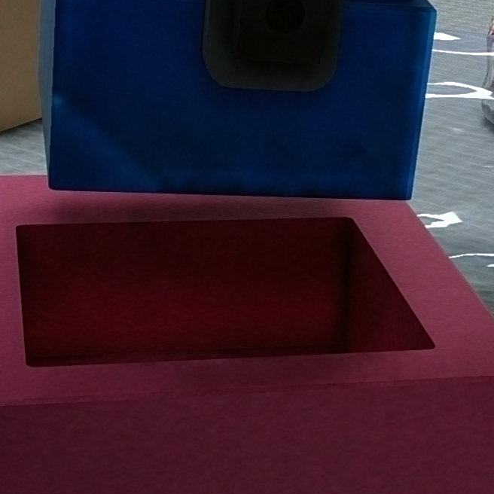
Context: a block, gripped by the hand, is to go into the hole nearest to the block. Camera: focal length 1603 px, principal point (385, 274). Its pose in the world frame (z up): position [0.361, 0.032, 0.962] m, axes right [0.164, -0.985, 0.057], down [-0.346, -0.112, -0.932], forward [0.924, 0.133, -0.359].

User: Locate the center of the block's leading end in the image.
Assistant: (213, 131)
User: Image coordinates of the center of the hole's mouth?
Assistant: (210, 282)
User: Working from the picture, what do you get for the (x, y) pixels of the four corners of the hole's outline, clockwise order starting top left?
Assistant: (15, 225), (351, 216), (437, 349), (26, 367)
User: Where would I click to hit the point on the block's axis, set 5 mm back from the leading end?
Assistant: (215, 106)
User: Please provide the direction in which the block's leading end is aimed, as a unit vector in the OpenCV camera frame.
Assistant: [-0.12, 0.90, 0.41]
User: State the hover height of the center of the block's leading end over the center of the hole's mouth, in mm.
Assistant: 21.2
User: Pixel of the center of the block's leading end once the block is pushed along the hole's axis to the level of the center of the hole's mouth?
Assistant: (211, 234)
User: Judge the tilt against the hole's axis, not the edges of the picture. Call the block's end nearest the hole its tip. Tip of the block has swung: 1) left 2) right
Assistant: 1
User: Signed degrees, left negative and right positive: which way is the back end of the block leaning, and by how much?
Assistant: +3°
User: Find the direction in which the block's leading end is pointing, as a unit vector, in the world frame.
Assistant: [0.05, 0.07, -1.00]
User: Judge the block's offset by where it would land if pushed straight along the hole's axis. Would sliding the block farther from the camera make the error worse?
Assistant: Yes
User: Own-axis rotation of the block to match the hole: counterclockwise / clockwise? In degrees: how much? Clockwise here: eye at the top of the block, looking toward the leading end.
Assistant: 0 deg
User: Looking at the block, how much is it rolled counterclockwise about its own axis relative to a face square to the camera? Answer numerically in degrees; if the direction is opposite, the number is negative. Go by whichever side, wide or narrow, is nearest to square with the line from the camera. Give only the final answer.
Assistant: +9
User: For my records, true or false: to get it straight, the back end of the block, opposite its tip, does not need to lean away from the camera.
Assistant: False
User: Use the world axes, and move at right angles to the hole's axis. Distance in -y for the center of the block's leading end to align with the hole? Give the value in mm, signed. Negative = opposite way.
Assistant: +6.6
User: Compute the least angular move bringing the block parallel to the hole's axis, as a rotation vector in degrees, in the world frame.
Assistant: [-4, 3, 0]
